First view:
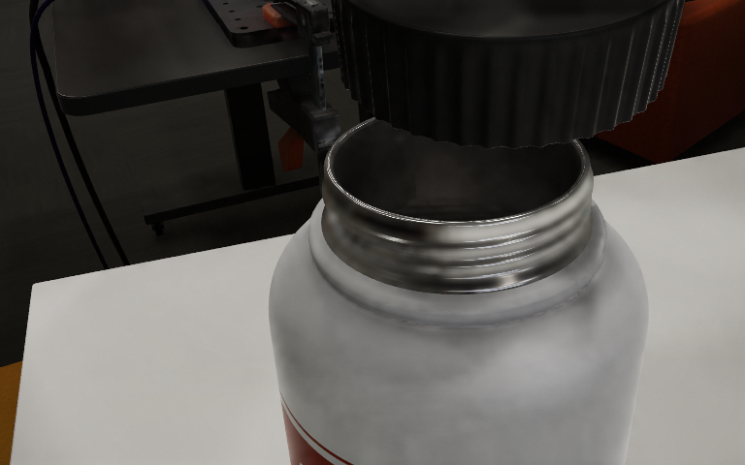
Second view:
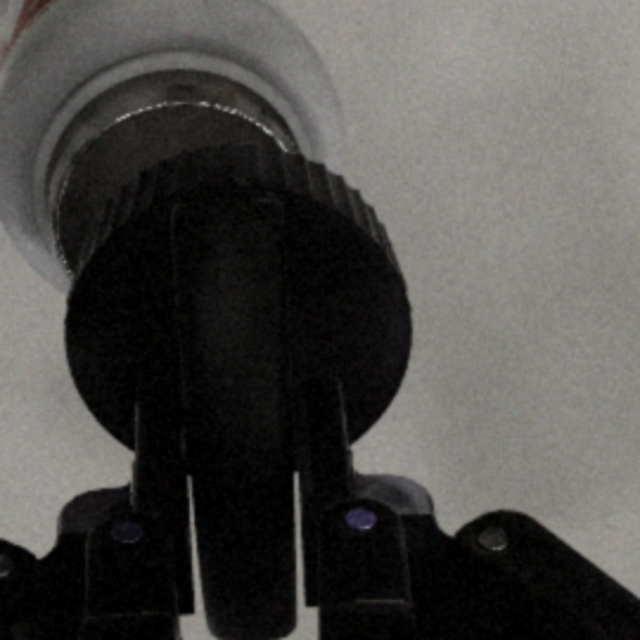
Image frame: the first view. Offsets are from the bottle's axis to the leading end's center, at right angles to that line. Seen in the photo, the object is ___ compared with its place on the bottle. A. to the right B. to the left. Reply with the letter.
A
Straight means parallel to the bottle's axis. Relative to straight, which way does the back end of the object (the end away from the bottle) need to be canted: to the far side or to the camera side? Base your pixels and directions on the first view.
Far side
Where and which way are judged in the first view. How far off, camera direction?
8.9 mm too far from the camera.
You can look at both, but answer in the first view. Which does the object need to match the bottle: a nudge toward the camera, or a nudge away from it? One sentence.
It needs a nudge toward the camera.
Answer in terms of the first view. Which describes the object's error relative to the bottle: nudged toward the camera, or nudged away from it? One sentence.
It's nudged away from the camera.
